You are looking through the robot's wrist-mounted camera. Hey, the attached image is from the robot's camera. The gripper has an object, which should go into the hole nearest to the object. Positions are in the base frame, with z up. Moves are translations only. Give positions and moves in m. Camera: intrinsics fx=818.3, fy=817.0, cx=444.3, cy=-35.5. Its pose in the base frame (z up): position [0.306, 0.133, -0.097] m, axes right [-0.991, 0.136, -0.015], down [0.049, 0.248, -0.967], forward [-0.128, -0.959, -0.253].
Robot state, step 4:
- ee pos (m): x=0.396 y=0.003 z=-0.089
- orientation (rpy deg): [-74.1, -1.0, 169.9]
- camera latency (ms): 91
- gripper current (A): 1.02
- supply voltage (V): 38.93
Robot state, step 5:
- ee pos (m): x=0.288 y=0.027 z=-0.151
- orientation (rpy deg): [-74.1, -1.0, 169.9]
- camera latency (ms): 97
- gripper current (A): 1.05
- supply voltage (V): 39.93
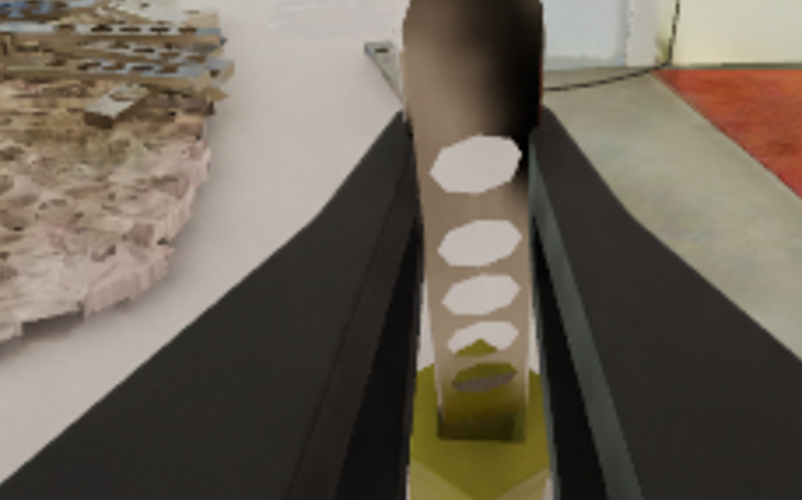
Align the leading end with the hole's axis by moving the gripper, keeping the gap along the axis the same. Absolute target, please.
x=0.288 y=0.029 z=-0.152
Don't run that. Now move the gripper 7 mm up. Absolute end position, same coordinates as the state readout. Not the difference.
x=0.288 y=0.027 z=-0.144
